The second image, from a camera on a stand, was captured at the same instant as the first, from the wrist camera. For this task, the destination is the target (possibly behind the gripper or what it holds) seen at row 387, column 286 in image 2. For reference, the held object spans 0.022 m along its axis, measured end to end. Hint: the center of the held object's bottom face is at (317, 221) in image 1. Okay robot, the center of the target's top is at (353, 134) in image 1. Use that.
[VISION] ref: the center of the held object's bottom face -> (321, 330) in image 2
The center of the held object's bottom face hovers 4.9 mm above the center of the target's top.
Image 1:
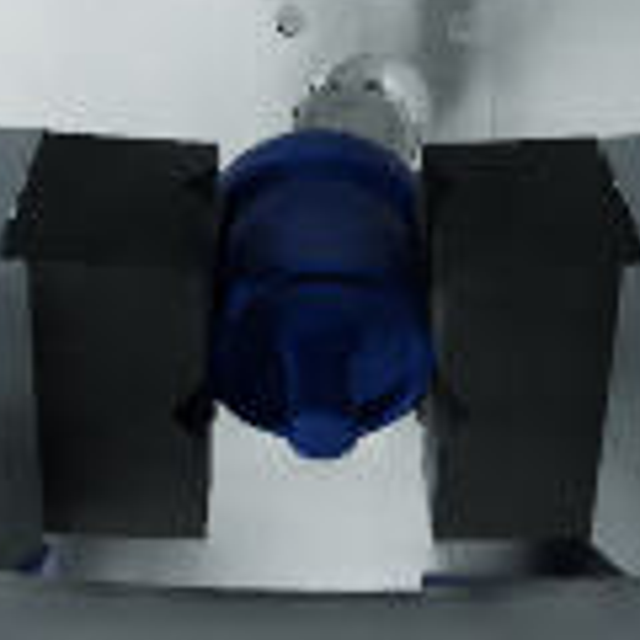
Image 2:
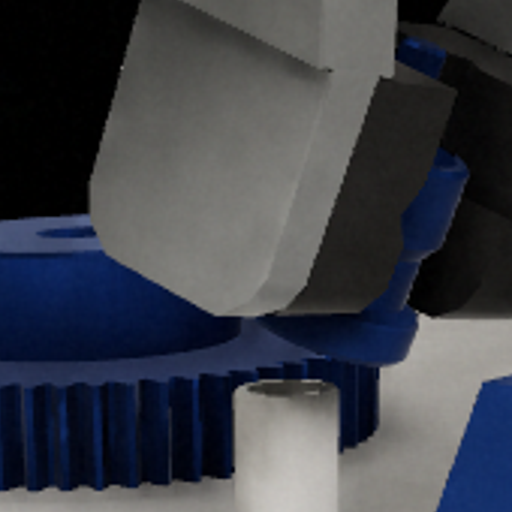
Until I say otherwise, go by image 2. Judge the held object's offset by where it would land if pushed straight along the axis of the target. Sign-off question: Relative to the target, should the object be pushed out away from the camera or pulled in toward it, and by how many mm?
Out away from the camera, 4.4 mm
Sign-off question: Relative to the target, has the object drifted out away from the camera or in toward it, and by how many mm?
In toward the camera, 4.4 mm
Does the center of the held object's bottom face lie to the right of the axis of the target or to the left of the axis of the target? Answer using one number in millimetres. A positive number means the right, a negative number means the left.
2.8
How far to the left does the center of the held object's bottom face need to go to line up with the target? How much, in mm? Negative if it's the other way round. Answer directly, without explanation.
2.8
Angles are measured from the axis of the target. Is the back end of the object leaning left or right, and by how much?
Right, 20°
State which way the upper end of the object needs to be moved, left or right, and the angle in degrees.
Left, 20 degrees
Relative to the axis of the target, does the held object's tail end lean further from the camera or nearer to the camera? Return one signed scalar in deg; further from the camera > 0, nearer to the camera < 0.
-7
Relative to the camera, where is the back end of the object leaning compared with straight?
Toward the camera
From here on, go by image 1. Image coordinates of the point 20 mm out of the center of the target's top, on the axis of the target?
(316, 186)
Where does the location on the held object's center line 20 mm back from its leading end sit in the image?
(321, 419)
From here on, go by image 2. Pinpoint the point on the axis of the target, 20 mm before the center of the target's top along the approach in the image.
(284, 115)
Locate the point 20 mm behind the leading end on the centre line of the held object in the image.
(417, 65)
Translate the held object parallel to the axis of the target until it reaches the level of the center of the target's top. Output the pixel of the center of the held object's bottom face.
(321, 396)
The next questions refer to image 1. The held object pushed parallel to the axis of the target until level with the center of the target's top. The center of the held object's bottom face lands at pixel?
(326, 207)
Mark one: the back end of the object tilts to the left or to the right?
right
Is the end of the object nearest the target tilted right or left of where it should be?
left
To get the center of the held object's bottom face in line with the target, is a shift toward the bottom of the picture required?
no
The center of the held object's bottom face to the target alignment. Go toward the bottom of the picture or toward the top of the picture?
up
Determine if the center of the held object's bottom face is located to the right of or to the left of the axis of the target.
left
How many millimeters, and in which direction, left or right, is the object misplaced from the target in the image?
1.7 mm, left
